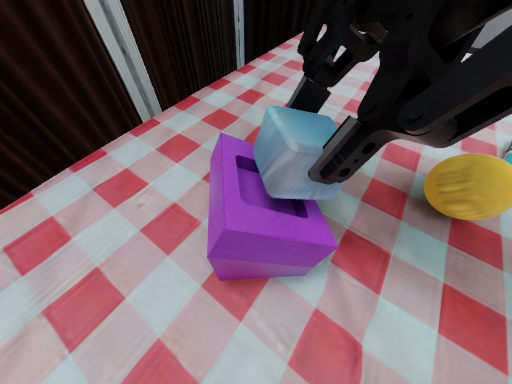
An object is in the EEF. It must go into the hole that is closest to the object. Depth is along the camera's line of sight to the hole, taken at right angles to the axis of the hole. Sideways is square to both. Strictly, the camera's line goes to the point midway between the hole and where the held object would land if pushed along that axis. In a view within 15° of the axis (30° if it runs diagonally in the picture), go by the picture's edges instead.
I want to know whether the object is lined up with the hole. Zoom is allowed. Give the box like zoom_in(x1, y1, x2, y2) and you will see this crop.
zoom_in(190, 80, 360, 250)
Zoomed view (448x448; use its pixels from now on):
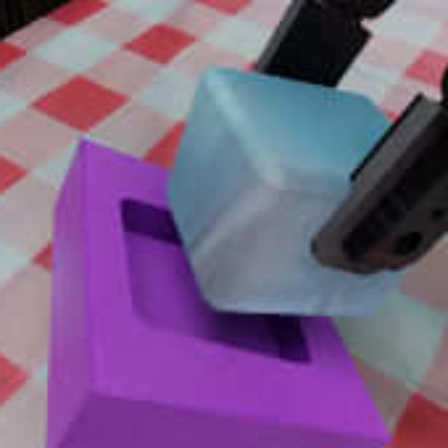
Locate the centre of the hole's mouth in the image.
(216, 276)
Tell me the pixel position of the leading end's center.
(265, 251)
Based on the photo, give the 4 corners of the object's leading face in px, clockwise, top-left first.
(159, 189), (305, 205), (381, 321), (206, 319)
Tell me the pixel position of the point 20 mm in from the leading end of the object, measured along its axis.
(295, 194)
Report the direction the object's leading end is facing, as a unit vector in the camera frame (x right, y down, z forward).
[-0.28, 0.69, 0.67]
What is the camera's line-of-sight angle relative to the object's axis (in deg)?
57
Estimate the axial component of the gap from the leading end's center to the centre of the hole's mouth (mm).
9.2
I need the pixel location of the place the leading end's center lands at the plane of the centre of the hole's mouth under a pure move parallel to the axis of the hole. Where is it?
(248, 274)
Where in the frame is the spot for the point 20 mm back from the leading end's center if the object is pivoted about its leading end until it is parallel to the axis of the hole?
(306, 196)
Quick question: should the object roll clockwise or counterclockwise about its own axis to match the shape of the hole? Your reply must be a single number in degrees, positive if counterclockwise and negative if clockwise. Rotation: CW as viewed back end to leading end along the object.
-6
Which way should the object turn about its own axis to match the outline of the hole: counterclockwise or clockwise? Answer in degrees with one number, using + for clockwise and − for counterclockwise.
6
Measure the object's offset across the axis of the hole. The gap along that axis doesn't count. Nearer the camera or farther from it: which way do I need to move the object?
Nearer the camera.
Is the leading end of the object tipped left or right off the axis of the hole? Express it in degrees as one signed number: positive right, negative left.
7
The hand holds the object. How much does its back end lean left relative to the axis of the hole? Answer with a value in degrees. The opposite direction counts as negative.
7
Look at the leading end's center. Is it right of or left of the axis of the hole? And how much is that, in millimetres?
7.4 mm right
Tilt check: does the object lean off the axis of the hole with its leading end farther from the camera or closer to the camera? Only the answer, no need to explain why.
Farther
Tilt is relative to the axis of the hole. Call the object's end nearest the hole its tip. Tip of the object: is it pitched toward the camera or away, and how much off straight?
Away, 8°
